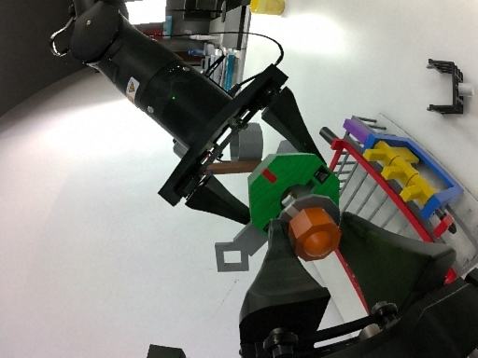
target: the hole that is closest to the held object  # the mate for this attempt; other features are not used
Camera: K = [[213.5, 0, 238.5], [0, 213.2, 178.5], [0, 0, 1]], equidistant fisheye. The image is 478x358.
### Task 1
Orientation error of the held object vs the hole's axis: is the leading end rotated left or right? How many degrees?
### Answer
left, 1°
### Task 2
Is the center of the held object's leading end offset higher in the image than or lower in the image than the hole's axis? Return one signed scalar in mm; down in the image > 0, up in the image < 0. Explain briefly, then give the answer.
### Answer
Leading end at [302, 212], hole at [297, 201]
Gap along the axis ≈ 12.4 mm
Pushed straight in, it lands at [297, 207]
Its miss has a component of 5.4 px down in the image
Scale that way ≈ 1.37 px/mm
Offset = 5.4 / 1.37 = 3.9 mm
Answer: 3.9
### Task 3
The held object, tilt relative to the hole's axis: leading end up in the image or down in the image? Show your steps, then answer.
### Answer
Leading end at [302, 212]
30 mm back along its center line: [317, 241]
If it were straight, that would be at [318, 228]
The difference has a component of 13.7 px down in the image
At about 1.73 px/mm, that's 13.7 / 1.73 = 7.9 mm
Its tail end leans asin(7.9 / 30) = 15° that way, so its leading end points up in the image
Answer: up
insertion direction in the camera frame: [-0.01, -0.14, 0.99]
